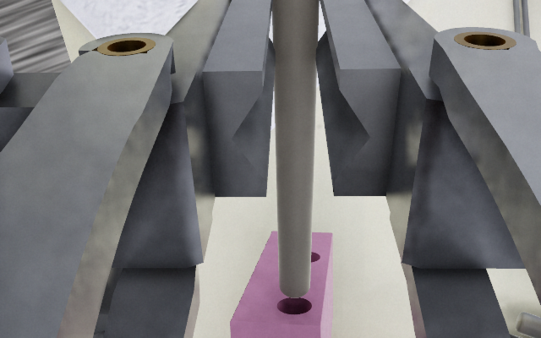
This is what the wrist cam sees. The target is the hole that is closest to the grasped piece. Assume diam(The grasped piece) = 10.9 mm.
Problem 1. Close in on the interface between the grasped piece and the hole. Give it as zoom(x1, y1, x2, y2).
zoom(190, 168, 360, 338)
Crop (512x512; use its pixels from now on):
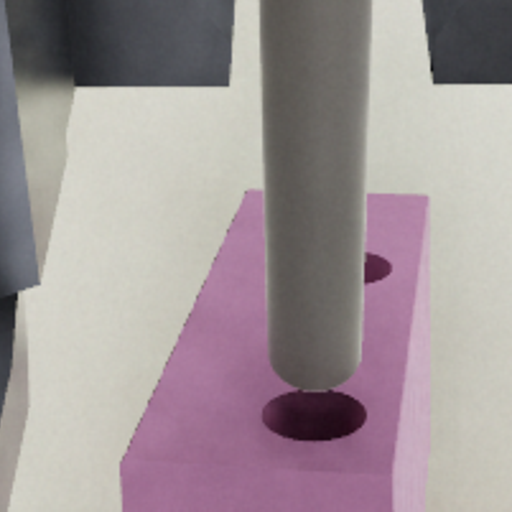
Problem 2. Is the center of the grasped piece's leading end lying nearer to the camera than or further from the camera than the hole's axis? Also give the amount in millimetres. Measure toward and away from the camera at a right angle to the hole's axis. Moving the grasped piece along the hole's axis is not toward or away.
0.6 mm further
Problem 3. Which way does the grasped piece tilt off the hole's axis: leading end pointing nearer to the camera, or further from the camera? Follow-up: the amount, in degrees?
24° further
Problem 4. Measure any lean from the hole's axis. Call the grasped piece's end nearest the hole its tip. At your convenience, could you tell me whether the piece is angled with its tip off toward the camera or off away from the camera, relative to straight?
Away
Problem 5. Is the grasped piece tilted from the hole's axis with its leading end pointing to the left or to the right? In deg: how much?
1° left
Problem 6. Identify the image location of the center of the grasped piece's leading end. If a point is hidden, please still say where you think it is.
(314, 361)
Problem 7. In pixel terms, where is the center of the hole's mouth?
(314, 414)
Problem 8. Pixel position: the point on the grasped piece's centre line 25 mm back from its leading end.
(315, 209)
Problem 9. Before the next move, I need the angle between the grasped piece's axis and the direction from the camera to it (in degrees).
39
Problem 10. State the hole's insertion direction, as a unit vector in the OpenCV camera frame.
[0.03, 0.97, 0.23]
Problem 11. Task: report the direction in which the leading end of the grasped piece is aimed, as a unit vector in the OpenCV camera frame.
[0.03, 0.80, 0.61]
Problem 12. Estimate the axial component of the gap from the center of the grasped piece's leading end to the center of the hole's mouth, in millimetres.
6.6
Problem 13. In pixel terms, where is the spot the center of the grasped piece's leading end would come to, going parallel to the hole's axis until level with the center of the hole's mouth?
(315, 411)
